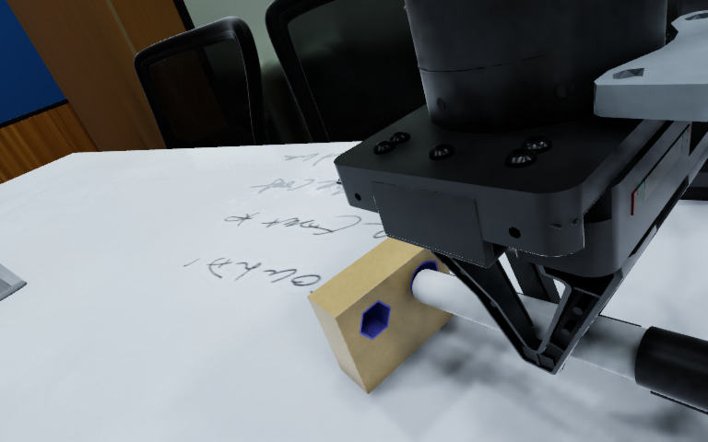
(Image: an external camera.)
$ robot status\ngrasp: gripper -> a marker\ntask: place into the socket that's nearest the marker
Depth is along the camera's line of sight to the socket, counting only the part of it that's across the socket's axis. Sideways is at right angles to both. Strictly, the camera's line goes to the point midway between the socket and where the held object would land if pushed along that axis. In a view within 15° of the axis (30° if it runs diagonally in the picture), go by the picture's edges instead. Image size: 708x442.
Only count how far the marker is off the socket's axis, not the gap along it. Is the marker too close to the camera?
Yes.
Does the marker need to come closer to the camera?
No.
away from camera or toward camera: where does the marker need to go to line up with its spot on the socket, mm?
away from camera, 3.2 mm
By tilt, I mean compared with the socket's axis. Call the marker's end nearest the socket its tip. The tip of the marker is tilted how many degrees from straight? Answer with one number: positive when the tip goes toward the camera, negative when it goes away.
-3°
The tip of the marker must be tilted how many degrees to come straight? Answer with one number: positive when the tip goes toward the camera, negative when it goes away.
+3°
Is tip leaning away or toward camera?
away
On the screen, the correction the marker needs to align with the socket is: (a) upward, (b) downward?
(a) upward
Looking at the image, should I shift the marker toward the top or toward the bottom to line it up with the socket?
Shift it toward the top of the image.
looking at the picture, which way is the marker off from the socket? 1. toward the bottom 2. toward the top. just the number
1
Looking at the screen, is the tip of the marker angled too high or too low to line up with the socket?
Too low
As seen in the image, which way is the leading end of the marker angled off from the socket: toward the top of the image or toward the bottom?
bottom
